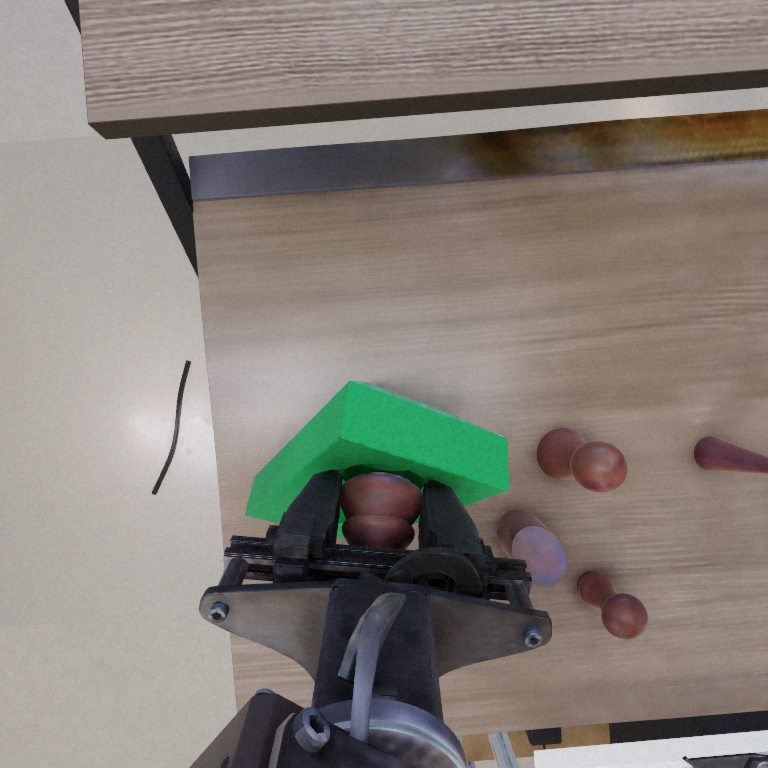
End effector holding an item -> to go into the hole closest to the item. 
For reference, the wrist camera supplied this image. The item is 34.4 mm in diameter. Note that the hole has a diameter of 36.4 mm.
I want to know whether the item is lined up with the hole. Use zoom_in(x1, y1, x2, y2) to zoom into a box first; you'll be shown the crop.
zoom_in(320, 420, 480, 580)
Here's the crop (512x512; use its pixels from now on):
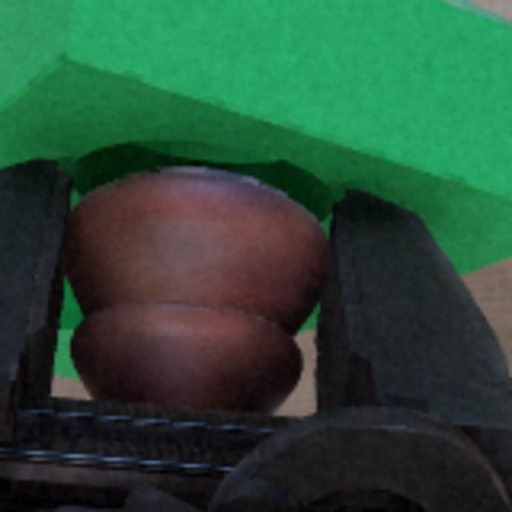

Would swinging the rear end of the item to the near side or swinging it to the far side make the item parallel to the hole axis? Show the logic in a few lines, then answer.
Leading end at (199, 214)
20 mm back along its center line: (185, 366)
If it were straight, that would be at (182, 371)
The difference has a component of 4.3 px to the near side
At about 2.03 px/mm, that's 4.3 / 2.03 = 2.1 mm
Its rear end leans asin(2.1 / 20) = 6° that way, so its leading end points to the far side
Answer: far side

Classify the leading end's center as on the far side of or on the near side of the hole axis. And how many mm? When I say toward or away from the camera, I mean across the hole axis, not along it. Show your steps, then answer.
Leading end at (199, 214), hole at (201, 192)
Gap along the axis ≈ 5.9 mm
Pushed straight in, it lands at (204, 171)
Its miss has a component of 21.8 px to the near side
Scale that way ≈ 2.64 px/mm
Offset = 21.8 / 2.64 = 8.3 mm
Answer: 8.3 mm to the near side

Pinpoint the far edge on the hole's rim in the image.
(196, 235)

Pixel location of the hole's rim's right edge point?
(334, 207)

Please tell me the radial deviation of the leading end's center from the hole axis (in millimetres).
8.3
